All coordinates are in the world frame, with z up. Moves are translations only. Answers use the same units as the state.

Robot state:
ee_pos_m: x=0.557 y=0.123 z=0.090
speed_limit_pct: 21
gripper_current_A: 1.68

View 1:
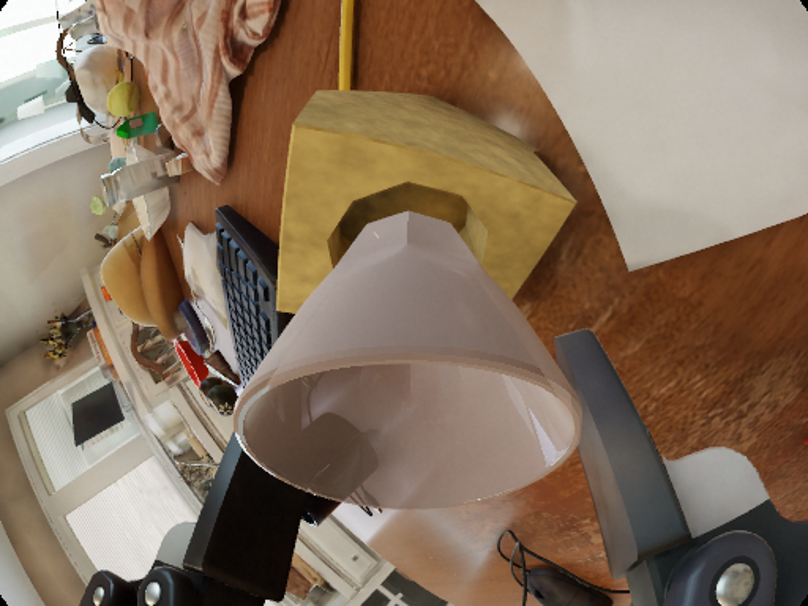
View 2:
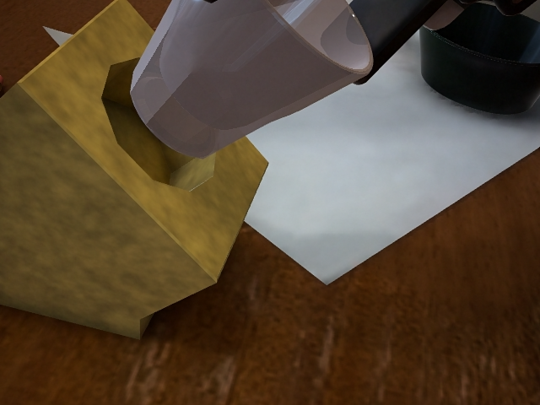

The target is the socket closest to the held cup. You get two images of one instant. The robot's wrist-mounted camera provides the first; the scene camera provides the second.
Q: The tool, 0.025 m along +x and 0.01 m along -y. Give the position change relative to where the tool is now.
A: x=0.025 y=-0.010 z=0.000
